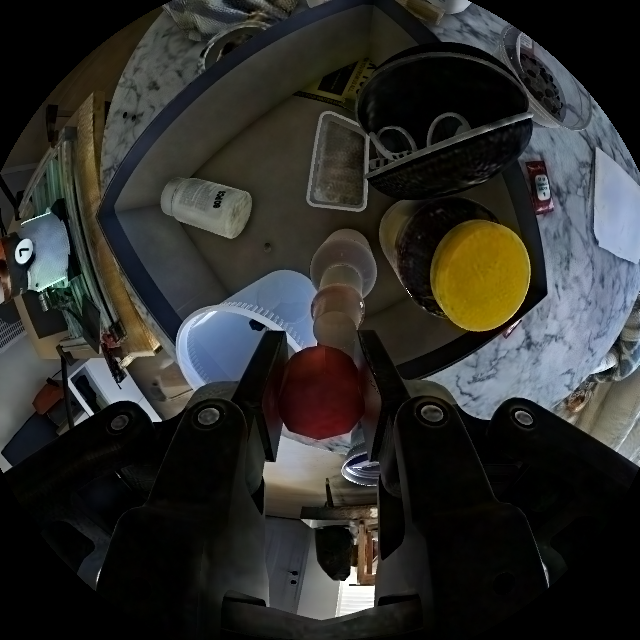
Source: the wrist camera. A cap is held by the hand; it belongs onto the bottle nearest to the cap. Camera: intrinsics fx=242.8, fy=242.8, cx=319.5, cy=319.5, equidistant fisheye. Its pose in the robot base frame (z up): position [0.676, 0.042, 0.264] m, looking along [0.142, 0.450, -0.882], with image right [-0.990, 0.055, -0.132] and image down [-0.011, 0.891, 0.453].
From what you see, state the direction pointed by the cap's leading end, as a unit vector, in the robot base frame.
[0.15, 0.09, -0.99]

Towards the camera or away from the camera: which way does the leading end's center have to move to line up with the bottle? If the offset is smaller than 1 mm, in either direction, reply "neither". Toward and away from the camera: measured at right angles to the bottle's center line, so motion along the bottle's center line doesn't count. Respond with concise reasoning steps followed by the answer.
Leading end at (320, 379), bottle at (334, 331)
Gap along the axis ≈ 28.3 mm
Pushed straight on, it lands at (329, 334)
Its miss has a component of 4.1 px away from the camera
Scale that way ≈ 2.11 px/mm
Offset = 4.1 / 2.11 = 1.9 mm
So: Towards

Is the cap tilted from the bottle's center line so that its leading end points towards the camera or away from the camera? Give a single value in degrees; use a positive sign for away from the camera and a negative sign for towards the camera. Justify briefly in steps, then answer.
If it were straight, the cap would be seen about 42° from end-on
It's seen about 36° from end-on
Its back end leans 42 - 36 = 6° towards the camera, so its leading end points away from the camera
So: 6

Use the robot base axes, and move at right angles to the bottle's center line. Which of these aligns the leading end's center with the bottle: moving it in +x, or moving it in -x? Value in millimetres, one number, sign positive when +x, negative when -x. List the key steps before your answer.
Move right ≈ 2.0 mm, along [-0.98, 0.18, 0.00]
Move away from the camera ≈ -1.9 mm, along [0.18, 0.98, 0.00]
x: 2.0 × -0.98 + -1.9 × 0.18 = -2.3 mm
So: -2.3

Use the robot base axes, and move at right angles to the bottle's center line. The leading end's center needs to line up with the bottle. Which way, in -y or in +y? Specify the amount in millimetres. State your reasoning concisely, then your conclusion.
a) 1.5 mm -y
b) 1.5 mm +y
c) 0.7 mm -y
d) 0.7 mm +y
Move right ≈ 2.0 mm, along [-0.98, 0.18, 0.00]
Move away from the camera ≈ -1.9 mm, along [0.18, 0.98, 0.00]
y: 2.0 × 0.18 + -1.9 × 0.98 = -1.5 mm
So: a

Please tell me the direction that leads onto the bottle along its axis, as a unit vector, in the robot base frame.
[0.00, 0.00, -1.00]

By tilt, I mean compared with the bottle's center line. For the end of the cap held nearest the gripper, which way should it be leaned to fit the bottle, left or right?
left

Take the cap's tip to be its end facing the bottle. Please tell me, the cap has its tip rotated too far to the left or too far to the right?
Too far to the left.

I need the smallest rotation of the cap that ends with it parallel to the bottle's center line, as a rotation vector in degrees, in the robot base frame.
[-5, 8, 0]

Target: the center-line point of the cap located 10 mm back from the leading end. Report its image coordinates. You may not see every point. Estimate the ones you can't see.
(320, 400)

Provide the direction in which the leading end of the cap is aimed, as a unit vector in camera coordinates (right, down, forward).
[-0.01, -0.37, 0.93]
